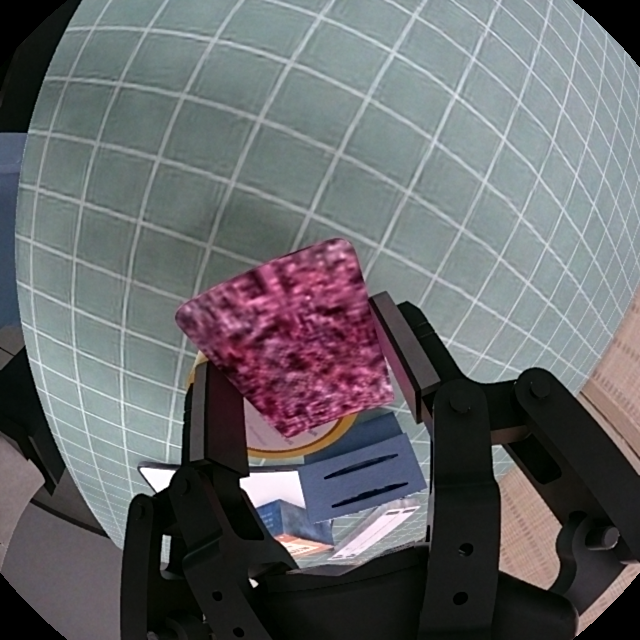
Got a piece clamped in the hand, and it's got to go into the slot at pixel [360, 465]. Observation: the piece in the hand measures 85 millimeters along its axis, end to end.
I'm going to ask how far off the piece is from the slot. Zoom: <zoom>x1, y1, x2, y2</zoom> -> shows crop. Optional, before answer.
<zoom>120, 280, 470, 630</zoom>
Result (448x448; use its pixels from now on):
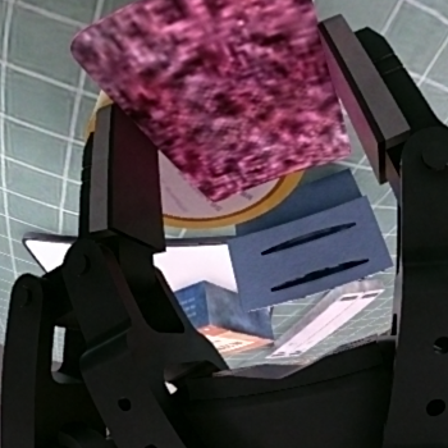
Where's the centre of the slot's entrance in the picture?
[307, 237]
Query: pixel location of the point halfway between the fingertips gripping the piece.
[227, 93]
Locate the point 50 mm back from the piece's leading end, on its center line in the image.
[230, 96]
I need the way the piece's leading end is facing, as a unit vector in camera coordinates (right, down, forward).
[0.32, 0.70, 0.64]
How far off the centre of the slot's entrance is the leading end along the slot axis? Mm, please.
Can't tell exactly from nearly end-on: probably 75 to 97 mm. A look from the side would help.
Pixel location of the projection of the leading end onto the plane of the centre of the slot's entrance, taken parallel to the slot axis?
[308, 219]
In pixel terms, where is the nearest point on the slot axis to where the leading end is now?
[279, 206]
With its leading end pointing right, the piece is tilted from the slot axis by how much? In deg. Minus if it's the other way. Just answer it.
4
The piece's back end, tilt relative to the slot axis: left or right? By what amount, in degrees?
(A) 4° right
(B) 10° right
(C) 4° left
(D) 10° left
C
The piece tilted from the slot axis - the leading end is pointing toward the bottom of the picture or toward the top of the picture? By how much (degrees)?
down, 9°
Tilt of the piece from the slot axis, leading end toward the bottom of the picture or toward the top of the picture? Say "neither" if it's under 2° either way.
down
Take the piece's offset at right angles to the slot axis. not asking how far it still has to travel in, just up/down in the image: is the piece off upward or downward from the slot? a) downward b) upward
b
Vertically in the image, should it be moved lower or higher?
Lower
